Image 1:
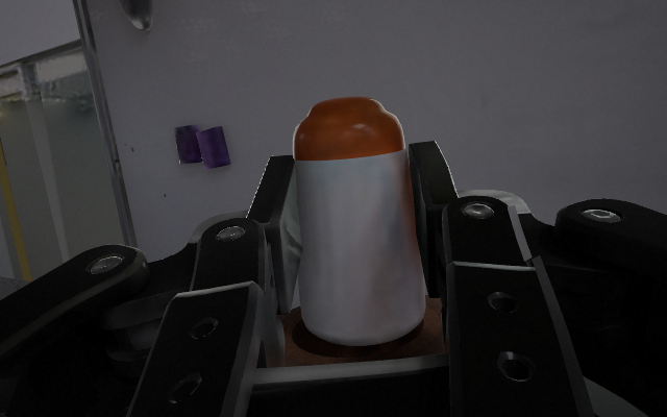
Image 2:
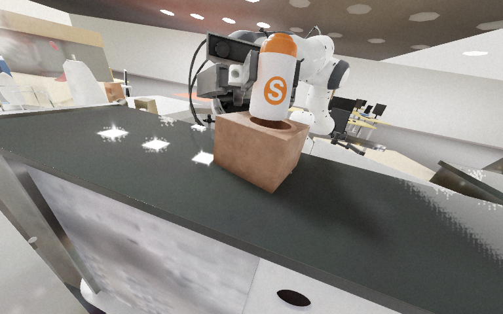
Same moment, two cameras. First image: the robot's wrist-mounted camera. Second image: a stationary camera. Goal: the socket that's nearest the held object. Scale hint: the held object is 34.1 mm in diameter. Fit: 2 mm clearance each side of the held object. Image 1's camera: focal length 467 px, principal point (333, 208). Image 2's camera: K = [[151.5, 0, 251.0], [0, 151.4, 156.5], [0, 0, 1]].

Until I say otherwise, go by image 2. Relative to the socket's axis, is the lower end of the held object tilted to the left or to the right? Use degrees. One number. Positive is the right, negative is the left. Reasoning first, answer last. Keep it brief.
Lower end at (267, 117)
50 mm back along its center line: (278, 51)
If it were straight, that would be at (281, 51)
The difference has a component of 2.4 px to the left
At about 1.31 px/mm, that's 2.4 / 1.31 = 1.8 mm
Its rear end leans asin(1.8 / 50) = 2° that way, so its lower end points to the right
So: 2
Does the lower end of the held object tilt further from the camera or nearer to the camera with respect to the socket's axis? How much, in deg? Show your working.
If it were straight, the held object would be seen about 78° from end-on
It's seen about 81° from end-on
Its rear end leans 81 - 78 = 3° further from the camera, so its lower end points nearer to the camera
So: 3° nearer
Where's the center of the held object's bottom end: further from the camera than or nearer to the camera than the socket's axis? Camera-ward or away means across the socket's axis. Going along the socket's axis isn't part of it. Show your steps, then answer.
Image 2: lower end at (267, 117), socket at (270, 122)
Image 1: lower end at (364, 320), socket at (357, 325)
Let g be the gap along the axis, d the offset away from image 2's camera, and s the offset to the right in image 2
s ≈ -3.9 mm
In image 2 it looks 4.0 mm out along the axis: 0.97 g + 0.23 d = 4.0
In image 1 it looks 1.2 mm out along the axis: 0.92 g - 0.36 d + 0.17 s = 1.2
Solving: g = 3.3 mm, d = 3.3 mm
So: further
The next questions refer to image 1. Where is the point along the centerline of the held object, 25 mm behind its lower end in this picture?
(356, 233)
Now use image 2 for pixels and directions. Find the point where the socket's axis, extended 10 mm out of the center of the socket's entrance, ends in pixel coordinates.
(273, 111)
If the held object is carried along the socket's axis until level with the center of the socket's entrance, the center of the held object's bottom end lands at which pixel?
(266, 120)
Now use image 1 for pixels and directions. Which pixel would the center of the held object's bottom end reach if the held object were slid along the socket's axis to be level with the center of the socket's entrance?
(365, 331)
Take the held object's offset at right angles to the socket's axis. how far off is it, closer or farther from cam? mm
closer, 4.6 mm
